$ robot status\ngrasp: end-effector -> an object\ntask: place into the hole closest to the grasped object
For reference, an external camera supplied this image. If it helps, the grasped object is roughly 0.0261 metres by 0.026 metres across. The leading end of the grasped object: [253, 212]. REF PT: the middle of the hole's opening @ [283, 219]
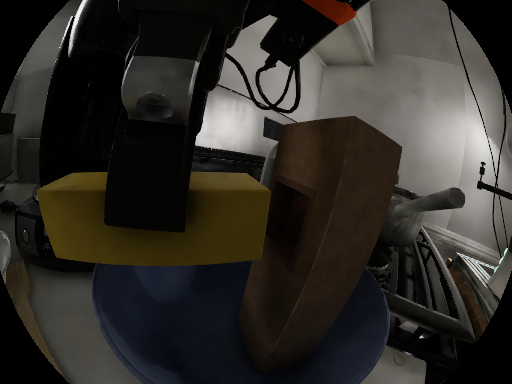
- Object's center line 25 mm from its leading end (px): [188, 214]
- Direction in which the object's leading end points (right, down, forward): [0.94, 0.00, 0.35]
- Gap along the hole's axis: 14.8 mm
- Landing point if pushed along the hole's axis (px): [286, 215]
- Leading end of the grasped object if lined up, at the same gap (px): [251, 216]

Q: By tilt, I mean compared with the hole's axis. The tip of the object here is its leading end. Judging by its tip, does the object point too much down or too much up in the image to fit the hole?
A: up

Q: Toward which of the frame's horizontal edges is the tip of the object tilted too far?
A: Toward the top edge

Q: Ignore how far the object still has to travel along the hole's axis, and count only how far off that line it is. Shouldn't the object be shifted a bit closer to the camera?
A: No

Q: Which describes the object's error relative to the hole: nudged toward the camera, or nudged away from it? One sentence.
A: It's nudged toward the camera.

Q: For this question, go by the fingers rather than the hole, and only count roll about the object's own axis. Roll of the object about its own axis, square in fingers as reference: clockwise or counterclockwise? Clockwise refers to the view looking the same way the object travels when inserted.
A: Clockwise

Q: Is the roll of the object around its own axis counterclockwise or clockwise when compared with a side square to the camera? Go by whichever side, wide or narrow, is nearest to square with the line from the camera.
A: Clockwise

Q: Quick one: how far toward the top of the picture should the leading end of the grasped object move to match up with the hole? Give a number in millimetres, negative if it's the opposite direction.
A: -1.7

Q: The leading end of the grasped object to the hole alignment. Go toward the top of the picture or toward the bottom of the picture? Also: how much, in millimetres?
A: 1.7 mm down

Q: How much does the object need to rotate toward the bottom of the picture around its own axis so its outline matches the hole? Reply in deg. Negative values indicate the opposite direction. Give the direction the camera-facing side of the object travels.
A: -3
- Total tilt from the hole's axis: 7°
